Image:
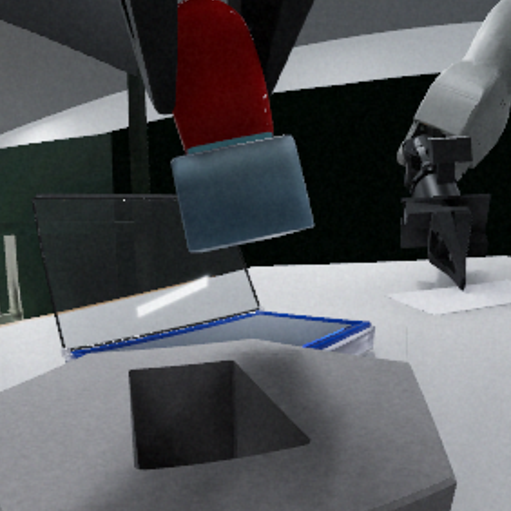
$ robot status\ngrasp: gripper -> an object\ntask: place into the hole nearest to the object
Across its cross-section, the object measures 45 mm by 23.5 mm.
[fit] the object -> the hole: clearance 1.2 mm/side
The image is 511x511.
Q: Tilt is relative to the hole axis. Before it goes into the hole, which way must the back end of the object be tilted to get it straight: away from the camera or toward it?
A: The back end must be tilted 2.2° toward the camera.

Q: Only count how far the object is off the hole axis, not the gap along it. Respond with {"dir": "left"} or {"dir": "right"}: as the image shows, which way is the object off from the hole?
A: {"dir": "right"}

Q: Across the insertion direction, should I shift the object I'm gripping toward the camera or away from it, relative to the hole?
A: I should shift it toward the camera.

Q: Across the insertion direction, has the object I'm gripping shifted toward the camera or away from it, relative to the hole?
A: It has shifted away from the camera.

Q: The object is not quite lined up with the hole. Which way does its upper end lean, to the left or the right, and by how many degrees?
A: To the left, 8.3°
